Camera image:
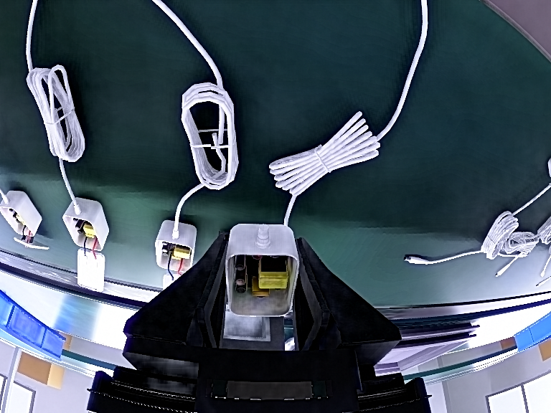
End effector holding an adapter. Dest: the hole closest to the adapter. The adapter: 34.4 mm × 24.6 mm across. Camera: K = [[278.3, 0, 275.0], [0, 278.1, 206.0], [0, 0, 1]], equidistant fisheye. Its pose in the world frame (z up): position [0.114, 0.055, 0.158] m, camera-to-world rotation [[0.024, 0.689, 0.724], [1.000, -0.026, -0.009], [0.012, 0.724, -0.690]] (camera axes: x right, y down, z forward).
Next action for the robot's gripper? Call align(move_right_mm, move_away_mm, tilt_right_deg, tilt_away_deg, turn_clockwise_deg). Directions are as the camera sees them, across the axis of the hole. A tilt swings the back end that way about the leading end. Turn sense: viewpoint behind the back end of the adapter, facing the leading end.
align(-4.6, 3.8, 12, -11, 0)
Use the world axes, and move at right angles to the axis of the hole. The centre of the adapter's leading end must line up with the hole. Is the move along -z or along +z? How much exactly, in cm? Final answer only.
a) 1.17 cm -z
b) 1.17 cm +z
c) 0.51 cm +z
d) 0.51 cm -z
d
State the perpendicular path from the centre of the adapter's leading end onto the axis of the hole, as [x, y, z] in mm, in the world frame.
[-0.8, -3.0, -5.1]
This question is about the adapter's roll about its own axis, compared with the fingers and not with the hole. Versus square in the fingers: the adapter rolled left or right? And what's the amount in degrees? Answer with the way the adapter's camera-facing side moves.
Right, 1°
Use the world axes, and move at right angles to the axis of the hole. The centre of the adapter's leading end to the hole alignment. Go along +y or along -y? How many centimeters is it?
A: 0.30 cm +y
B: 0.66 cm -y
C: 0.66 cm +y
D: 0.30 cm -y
D
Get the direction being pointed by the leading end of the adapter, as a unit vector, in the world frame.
[0.97, -0.10, 0.24]
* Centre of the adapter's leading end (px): (259, 300)
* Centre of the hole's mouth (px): (243, 321)
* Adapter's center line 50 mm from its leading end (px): (262, 234)
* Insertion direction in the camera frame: [-0.22, 0.67, 0.70]
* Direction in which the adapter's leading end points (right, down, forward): [-0.07, 0.84, 0.53]
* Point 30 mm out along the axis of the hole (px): (248, 306)
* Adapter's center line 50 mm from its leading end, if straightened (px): (279, 255)
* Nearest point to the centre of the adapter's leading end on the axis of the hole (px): (254, 292)
